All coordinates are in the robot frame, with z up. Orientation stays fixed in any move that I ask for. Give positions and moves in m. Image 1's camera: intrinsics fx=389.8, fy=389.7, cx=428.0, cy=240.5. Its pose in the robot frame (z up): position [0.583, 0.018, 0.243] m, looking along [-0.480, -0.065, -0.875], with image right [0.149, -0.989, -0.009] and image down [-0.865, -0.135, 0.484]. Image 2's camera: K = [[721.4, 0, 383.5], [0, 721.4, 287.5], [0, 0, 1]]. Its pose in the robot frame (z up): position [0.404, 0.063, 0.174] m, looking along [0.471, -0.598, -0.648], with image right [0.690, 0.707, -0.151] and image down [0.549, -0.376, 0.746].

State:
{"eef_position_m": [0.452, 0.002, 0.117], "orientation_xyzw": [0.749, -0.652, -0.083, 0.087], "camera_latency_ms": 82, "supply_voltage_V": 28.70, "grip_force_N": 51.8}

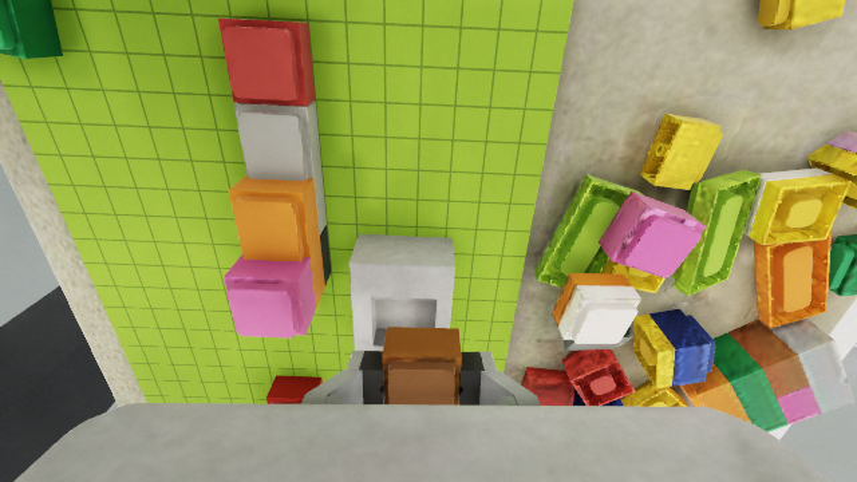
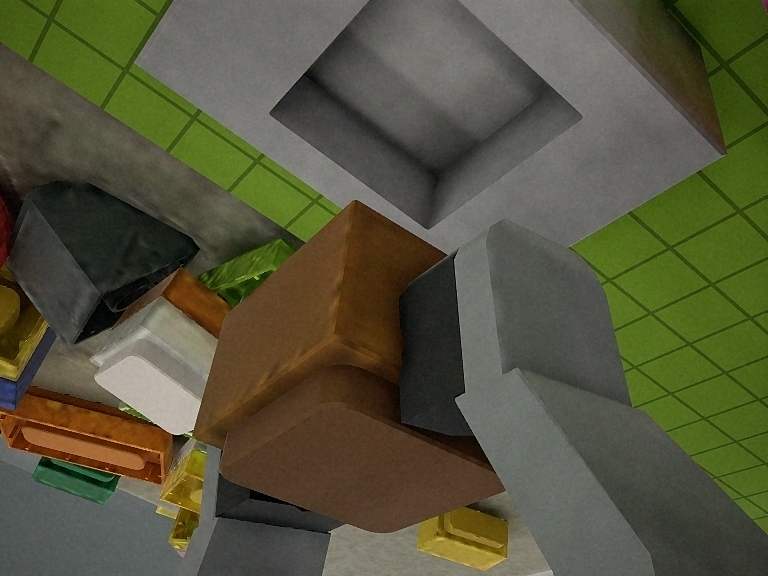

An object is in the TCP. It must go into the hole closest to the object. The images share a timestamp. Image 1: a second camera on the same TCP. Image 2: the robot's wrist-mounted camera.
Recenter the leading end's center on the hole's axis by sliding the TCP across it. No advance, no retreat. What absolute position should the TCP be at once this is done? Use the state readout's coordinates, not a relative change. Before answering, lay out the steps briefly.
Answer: Now at [0.452, 0.002, 0.117]
Move by [-0.008, 0.010, 0.000]
x: 0.452 - 0.008 = 0.444
y: 0.002 + 0.010 = 0.012
z: 0.117 + 0.000 = 0.117
So: [0.444, 0.012, 0.117]
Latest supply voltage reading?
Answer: 28.70 V
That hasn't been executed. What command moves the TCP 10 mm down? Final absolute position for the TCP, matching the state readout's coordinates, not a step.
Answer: [0.452, 0.002, 0.107]
